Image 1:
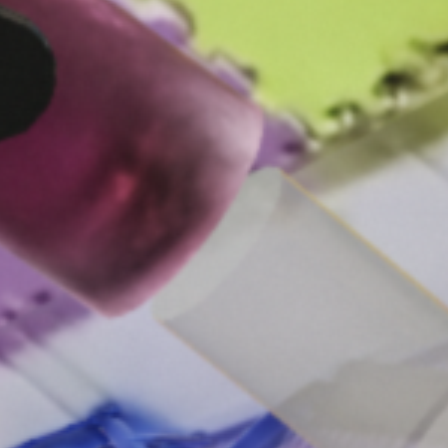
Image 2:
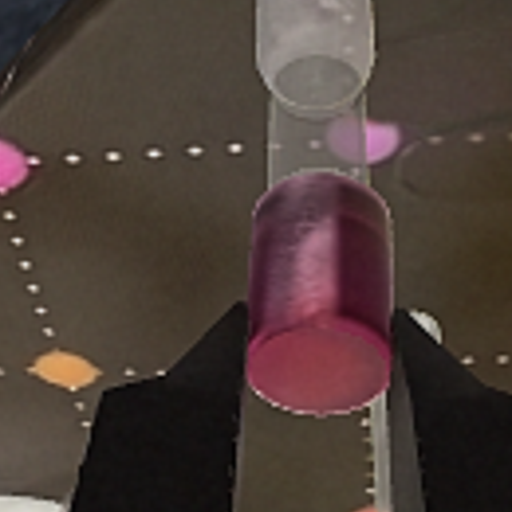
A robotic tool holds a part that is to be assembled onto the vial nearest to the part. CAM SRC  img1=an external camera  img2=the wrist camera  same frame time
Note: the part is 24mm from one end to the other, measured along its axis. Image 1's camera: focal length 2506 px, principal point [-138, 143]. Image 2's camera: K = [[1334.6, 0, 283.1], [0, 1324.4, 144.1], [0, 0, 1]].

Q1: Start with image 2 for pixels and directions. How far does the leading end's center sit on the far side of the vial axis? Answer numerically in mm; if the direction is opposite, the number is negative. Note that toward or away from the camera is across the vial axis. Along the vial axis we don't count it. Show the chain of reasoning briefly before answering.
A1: Image 2: leading end at [321, 222], vial at [318, 202]
Image 1: leading end at [178, 210], vial at [215, 243]
Let g be the gap along the axis, d the offset away from image 2's camera, and s the offset to the right in image 2
s ≈ 0.3 mm
In image 2 it looks 2.4 mm out along the axis: 0.73 g + 0.69 d = 2.4
In image 1 it looks -0.2 mm across the axis (down is positive): -0.98 d - 0.18 s = -0.2
Solving: g = 3.1 mm, d = 0.1 mm
Answer: 0.1

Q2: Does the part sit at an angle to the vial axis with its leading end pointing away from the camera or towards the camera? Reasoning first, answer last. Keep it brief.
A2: If it were straight, the part would be seen about 47° from end-on
It's seen about 44° from end-on
Its tail end leans 47 - 44 = 3° towards the camera, so its leading end points away from the camera
Answer: away
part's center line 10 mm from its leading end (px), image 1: [55, 122]
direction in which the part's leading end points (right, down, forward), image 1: [0.81, 0.56, 0.18]
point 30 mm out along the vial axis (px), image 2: [321, 405]
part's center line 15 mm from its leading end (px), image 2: [319, 314]
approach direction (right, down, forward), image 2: [0.01, -0.70, 0.72]
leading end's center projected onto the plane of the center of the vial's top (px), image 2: [321, 203]
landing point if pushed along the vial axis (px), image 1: [216, 240]

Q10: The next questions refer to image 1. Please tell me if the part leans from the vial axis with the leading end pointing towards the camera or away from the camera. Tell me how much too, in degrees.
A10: 1° away

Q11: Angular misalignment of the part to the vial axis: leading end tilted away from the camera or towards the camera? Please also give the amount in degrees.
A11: 1° away
